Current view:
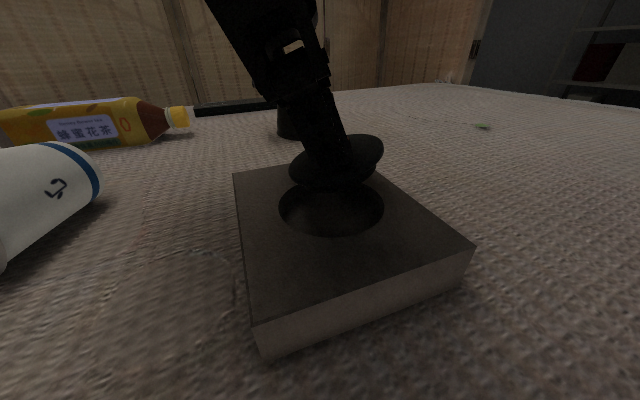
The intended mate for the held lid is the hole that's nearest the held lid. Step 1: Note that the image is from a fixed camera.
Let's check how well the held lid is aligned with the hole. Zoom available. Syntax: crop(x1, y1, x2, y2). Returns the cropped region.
crop(270, 90, 500, 320)
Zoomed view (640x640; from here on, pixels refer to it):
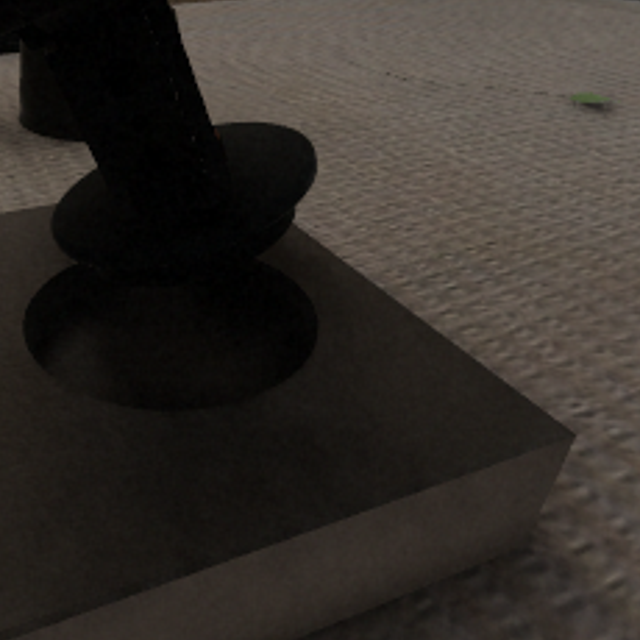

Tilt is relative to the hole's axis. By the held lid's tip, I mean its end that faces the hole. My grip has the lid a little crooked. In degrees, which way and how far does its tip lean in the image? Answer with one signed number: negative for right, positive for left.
-16°

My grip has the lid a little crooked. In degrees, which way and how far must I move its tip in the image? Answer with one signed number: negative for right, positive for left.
16°

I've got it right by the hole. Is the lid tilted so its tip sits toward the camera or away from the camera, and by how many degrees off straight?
Tip away from the camera, 2°

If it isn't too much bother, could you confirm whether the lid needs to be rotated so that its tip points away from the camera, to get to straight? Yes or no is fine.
No

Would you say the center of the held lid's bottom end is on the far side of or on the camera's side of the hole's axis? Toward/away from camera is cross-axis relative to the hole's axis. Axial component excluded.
far side

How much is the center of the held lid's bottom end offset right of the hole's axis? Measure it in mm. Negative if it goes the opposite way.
4.6

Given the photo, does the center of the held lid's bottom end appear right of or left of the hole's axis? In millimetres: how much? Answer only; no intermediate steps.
right, 4.6 mm

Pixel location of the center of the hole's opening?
(169,311)

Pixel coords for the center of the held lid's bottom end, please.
(190,227)

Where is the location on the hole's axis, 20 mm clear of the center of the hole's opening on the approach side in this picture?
(169,228)

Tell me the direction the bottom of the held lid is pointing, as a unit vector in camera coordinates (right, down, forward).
[0.30, 0.79, 0.53]

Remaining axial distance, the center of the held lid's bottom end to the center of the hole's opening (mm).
10.1 mm

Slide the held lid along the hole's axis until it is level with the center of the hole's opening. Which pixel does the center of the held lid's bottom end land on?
(189,265)
